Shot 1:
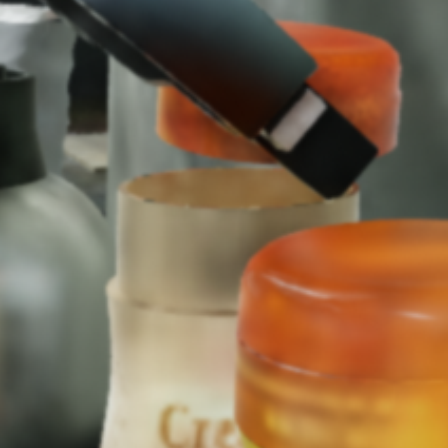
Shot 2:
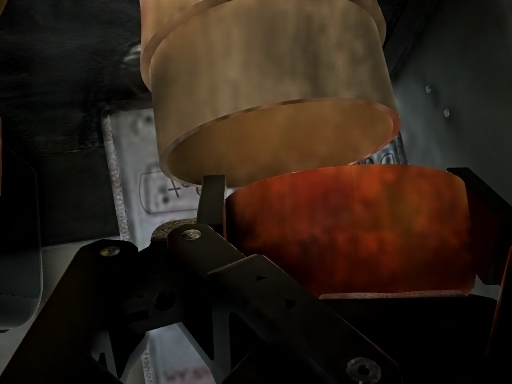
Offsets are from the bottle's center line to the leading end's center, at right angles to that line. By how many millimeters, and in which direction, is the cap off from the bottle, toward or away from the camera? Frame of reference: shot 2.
21.8 mm away from the camera
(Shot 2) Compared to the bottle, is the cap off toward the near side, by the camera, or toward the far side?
Toward the far side, 21.8 mm.
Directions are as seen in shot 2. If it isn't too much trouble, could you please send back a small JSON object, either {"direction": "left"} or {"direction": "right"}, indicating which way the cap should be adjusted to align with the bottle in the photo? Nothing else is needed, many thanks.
{"direction": "left"}
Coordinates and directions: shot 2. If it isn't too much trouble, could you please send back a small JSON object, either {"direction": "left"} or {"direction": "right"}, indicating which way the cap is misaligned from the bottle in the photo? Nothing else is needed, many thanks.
{"direction": "right"}
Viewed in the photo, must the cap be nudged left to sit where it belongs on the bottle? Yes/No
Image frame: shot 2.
Yes
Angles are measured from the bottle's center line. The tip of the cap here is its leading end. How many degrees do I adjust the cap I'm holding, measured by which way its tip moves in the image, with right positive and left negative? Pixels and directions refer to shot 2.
-7°
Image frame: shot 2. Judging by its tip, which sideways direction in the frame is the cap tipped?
Right
